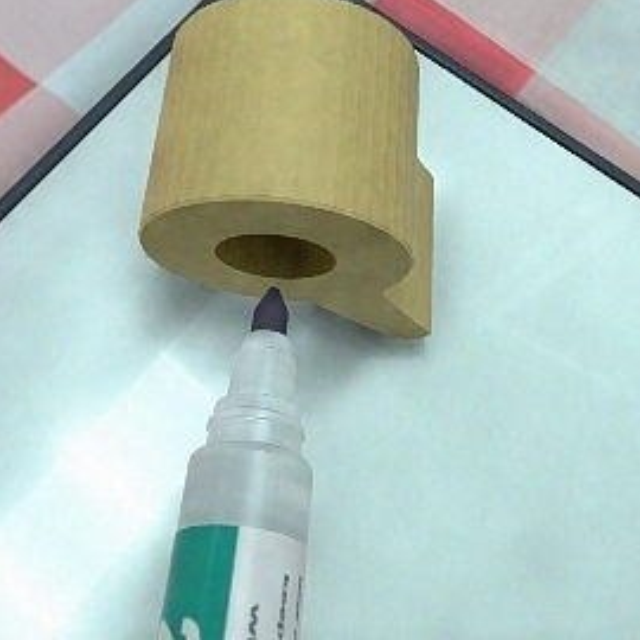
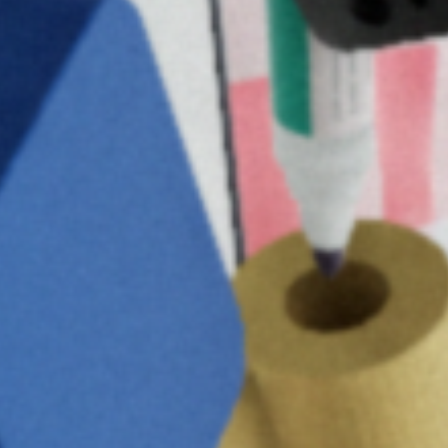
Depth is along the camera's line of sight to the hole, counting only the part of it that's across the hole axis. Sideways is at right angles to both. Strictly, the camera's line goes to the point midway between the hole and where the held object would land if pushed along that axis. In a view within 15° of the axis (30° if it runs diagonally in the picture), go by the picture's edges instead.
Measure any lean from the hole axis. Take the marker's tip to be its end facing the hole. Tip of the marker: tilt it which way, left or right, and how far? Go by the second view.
12° to the right

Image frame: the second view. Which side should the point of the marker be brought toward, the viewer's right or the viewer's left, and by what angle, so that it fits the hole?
The viewer's right, 12°
